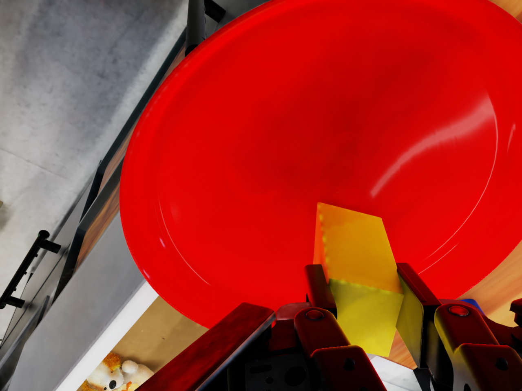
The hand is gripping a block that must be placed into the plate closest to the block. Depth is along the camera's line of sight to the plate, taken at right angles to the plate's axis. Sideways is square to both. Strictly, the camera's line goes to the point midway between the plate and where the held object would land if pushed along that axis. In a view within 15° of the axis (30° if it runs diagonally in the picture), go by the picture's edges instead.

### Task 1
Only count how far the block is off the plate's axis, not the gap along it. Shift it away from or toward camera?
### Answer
Toward
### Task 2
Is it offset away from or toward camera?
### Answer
Away
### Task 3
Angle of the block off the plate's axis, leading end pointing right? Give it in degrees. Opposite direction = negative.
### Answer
+7
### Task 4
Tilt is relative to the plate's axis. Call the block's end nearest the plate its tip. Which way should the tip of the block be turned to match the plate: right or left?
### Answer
Left
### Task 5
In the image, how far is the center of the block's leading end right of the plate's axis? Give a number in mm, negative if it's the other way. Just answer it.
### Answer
-4.3
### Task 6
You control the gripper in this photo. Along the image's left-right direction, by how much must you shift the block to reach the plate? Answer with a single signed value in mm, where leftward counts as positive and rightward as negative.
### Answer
-4.3 mm
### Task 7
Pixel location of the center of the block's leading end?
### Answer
(345, 243)
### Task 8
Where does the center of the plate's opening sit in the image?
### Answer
(345, 216)
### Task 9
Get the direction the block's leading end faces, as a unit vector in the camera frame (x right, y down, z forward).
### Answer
[0.01, -0.62, 0.78]
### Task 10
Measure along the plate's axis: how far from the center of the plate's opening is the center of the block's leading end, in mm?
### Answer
2.7 mm
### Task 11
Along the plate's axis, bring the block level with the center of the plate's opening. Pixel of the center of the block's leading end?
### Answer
(343, 239)
